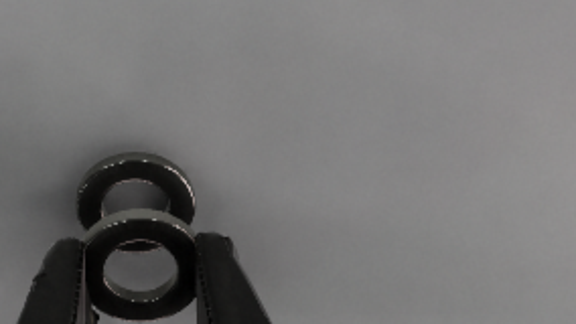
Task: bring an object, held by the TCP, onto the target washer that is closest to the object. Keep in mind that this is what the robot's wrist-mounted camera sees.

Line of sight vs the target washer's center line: 45°

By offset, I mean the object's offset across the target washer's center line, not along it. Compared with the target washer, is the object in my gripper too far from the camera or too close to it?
It's too far from the camera.

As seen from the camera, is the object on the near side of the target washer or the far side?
far
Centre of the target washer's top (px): (135, 209)
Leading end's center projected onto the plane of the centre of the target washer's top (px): (139, 219)
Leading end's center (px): (140, 261)

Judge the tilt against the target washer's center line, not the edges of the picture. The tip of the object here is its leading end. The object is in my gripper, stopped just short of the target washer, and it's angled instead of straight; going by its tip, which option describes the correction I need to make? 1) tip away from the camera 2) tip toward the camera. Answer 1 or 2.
2

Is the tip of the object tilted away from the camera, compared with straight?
Yes
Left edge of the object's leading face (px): (75, 262)
